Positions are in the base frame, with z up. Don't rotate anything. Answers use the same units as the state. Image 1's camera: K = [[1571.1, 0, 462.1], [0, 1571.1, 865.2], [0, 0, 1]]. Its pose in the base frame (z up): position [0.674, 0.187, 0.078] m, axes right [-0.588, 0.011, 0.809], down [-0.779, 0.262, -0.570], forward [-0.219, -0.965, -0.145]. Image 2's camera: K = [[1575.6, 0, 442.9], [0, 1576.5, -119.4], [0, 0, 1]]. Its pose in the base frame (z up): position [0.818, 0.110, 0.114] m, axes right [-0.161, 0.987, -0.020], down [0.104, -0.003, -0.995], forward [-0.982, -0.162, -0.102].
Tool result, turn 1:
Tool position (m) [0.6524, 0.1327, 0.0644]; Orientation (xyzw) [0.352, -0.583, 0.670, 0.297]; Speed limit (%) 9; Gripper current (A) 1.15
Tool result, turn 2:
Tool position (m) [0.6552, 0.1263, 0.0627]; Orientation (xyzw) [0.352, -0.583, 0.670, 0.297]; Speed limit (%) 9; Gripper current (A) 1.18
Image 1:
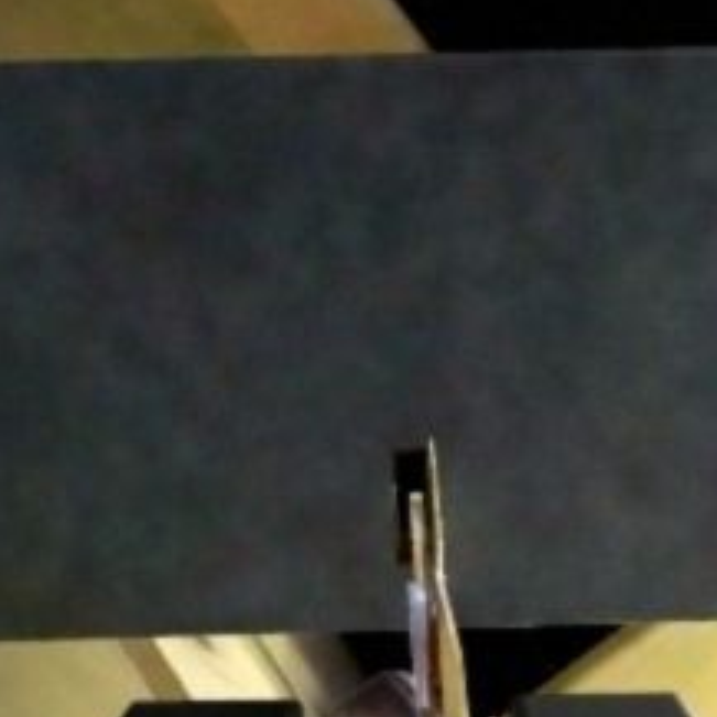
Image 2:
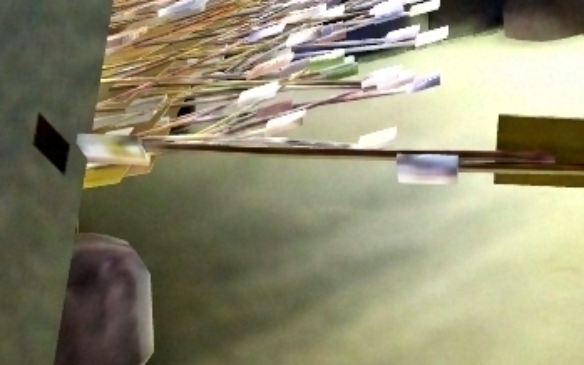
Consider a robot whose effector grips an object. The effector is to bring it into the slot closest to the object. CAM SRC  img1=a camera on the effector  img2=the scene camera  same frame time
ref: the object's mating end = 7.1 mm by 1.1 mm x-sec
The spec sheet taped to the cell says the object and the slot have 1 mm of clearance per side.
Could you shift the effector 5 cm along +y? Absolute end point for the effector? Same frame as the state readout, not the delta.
[0.6552, 0.1763, 0.0627]
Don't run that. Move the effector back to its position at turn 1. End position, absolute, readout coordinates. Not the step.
[0.6524, 0.1327, 0.0644]
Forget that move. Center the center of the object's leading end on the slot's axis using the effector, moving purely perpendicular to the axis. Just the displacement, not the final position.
[0.0018, 0.0001, 0.0009]
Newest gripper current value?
1.18 A
